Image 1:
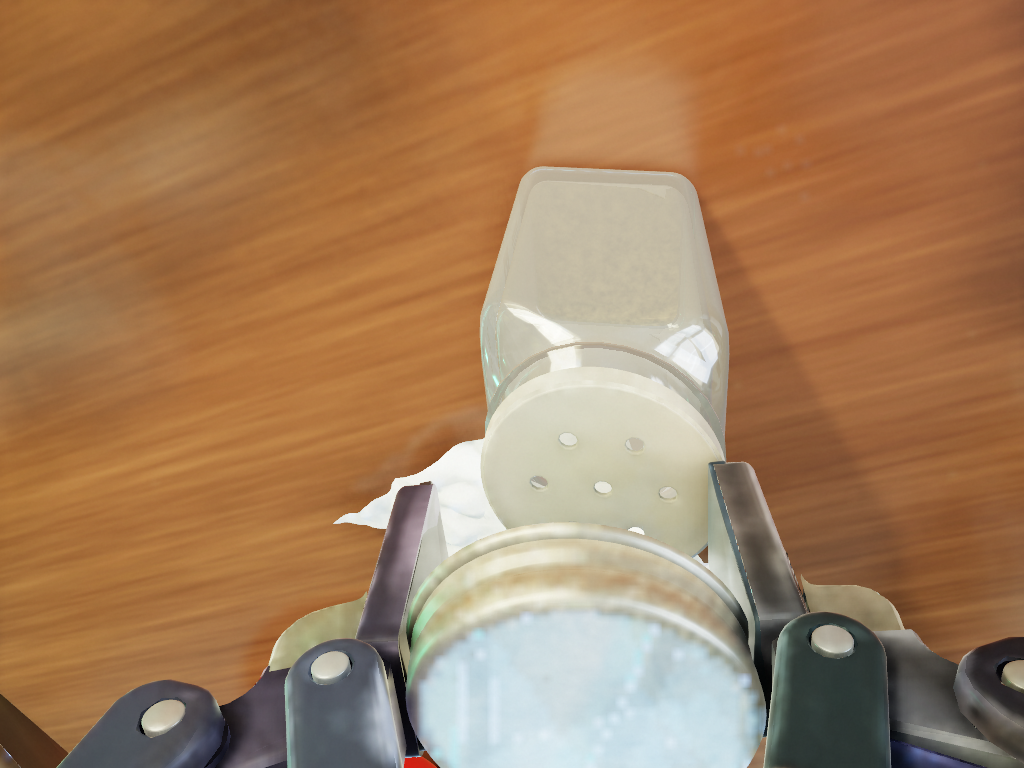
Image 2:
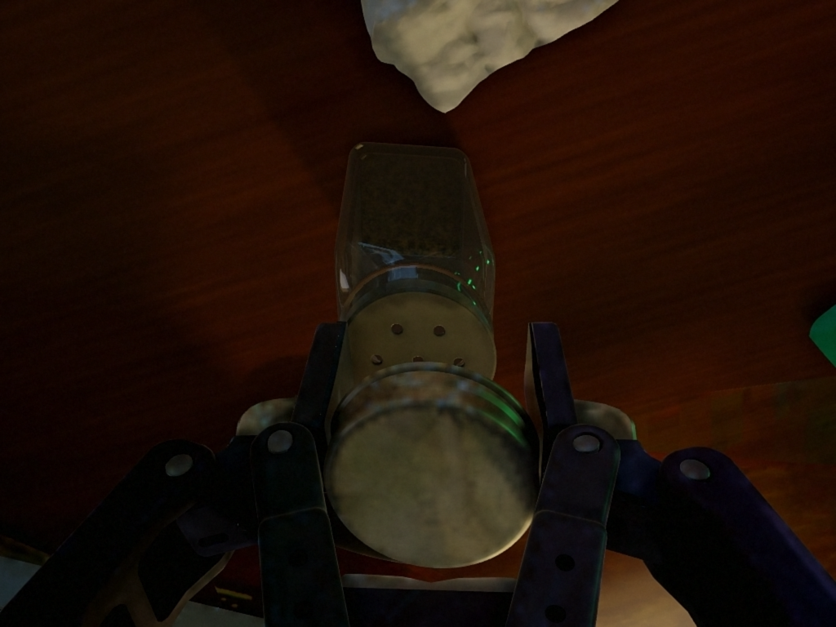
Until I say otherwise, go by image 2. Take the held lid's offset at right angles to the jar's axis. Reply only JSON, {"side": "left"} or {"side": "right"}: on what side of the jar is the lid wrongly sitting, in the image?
{"side": "right"}

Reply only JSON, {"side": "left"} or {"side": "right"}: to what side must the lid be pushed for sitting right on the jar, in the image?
{"side": "left"}

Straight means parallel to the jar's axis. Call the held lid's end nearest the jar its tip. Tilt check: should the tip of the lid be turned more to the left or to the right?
left

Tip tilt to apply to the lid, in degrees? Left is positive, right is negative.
+5.3°

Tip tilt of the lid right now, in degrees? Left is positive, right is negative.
-5.3°

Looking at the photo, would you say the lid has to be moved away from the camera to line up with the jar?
No

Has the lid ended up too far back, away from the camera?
Yes

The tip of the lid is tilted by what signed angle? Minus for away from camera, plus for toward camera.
-1.5°

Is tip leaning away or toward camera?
away
